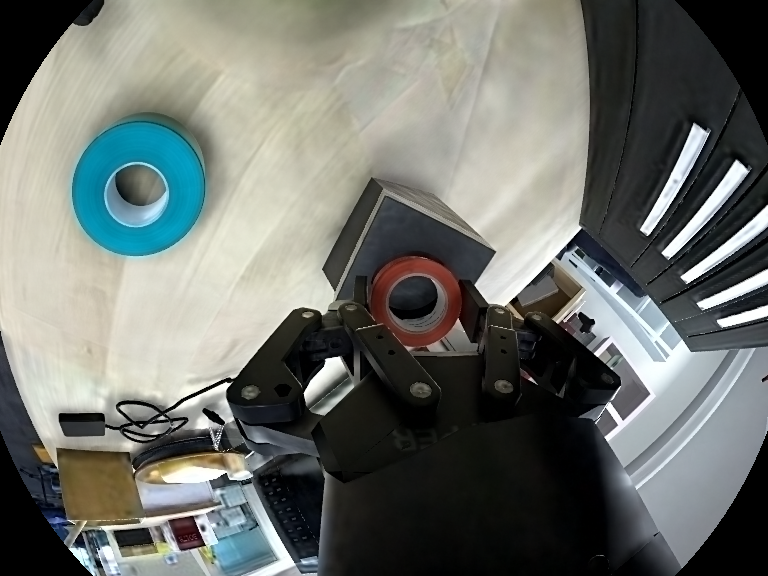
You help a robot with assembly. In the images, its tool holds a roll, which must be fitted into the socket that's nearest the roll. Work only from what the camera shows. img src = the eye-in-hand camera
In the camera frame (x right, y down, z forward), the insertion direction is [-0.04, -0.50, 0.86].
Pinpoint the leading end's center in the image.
(412, 296)

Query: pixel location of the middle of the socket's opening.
(411, 287)

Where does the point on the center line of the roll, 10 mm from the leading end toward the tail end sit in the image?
(414, 300)

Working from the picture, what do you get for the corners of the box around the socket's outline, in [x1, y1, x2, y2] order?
[371, 250, 450, 319]

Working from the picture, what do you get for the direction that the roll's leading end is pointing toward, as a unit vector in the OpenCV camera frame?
[-0.05, -0.17, 0.98]

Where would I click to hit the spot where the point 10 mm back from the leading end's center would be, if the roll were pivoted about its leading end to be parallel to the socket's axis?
(414, 305)

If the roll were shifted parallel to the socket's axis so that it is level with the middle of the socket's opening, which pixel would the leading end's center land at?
(409, 285)

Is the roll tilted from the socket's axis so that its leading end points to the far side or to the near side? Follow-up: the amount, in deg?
19° to the far side

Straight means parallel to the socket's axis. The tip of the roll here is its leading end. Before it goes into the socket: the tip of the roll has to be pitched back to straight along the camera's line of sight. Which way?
Toward the lens

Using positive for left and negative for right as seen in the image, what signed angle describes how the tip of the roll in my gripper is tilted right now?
5°

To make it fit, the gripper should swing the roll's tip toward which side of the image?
Right
